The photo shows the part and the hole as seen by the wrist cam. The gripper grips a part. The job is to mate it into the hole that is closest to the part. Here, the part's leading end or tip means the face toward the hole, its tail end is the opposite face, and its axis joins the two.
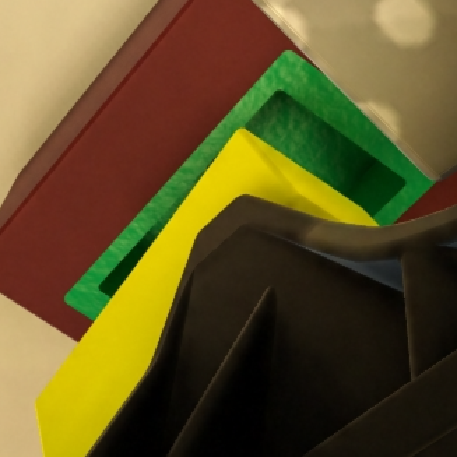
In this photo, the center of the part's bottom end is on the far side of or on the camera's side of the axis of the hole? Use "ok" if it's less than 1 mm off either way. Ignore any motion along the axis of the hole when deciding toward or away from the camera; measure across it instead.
Camera's side

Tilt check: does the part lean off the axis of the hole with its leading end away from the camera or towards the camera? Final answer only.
Away

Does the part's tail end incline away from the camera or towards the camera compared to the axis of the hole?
Towards

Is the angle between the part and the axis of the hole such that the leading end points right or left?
Left

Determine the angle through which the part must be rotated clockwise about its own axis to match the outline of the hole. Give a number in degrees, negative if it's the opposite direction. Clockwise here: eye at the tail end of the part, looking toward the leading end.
-1.9

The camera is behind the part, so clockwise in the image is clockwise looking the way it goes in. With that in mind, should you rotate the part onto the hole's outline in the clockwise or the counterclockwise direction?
Rotate it in the counterclockwise direction.
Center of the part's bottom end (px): [202, 303]
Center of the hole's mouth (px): [245, 237]
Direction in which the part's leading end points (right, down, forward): [-0.29, -0.26, 0.92]
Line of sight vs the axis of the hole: 36.2 deg

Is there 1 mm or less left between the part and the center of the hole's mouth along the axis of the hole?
No
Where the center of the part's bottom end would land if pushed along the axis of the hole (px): [219, 221]
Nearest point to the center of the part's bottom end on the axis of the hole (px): [231, 320]
